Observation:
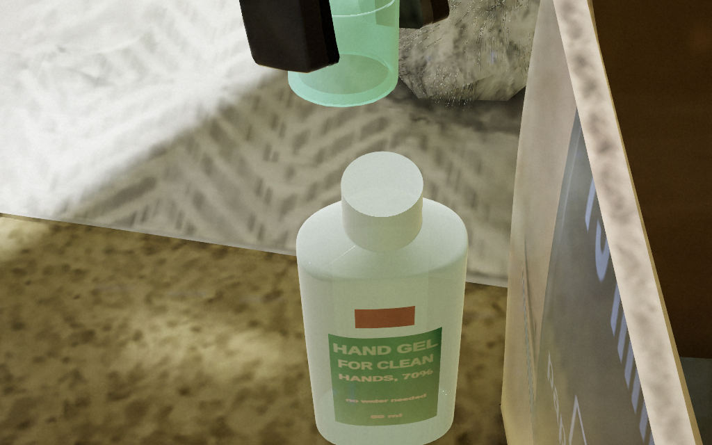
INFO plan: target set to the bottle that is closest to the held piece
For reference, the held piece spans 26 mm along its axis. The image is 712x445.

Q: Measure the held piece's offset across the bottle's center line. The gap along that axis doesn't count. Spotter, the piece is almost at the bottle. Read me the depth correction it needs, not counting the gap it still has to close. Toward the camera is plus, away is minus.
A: +9.5 mm
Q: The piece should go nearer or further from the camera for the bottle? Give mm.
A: Nearer, 9.5 mm.
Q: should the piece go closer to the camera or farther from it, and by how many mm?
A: closer to the camera, 9.5 mm
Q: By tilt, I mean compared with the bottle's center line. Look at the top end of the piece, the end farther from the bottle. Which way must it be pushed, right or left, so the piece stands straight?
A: Left
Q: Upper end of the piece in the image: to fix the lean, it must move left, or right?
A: left
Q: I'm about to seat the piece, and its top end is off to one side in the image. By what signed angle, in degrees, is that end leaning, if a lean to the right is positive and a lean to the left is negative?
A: 2°
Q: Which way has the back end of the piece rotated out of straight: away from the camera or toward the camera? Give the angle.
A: Away from the camera, 19°
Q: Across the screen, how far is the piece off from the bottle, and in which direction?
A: 7.4 mm to the left
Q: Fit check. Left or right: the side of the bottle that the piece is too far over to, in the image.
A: Left
